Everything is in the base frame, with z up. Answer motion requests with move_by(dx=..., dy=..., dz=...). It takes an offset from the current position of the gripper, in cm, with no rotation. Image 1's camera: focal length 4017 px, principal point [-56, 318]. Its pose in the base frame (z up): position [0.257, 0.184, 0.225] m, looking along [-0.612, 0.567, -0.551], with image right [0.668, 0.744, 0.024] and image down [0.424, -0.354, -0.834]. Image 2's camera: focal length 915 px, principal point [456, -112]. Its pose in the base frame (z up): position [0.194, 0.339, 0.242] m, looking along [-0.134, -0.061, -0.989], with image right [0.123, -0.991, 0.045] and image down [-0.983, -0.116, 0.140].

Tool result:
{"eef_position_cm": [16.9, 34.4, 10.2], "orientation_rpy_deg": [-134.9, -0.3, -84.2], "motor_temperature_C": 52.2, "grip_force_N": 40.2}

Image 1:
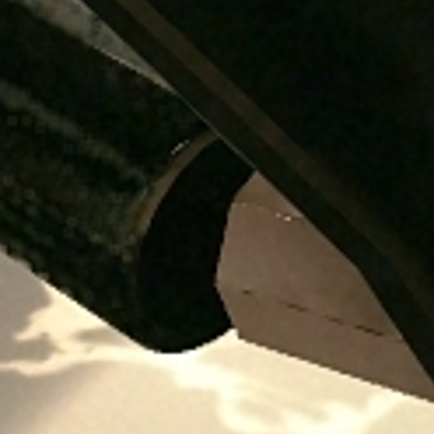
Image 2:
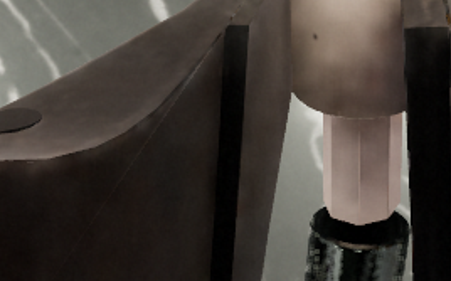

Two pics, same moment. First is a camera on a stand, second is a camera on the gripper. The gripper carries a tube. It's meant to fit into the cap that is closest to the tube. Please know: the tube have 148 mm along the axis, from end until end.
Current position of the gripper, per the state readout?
[16.9, 34.4, 10.2]
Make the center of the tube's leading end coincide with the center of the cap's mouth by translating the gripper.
move_by(dx=-0.5, dy=0.0, dz=-0.2)
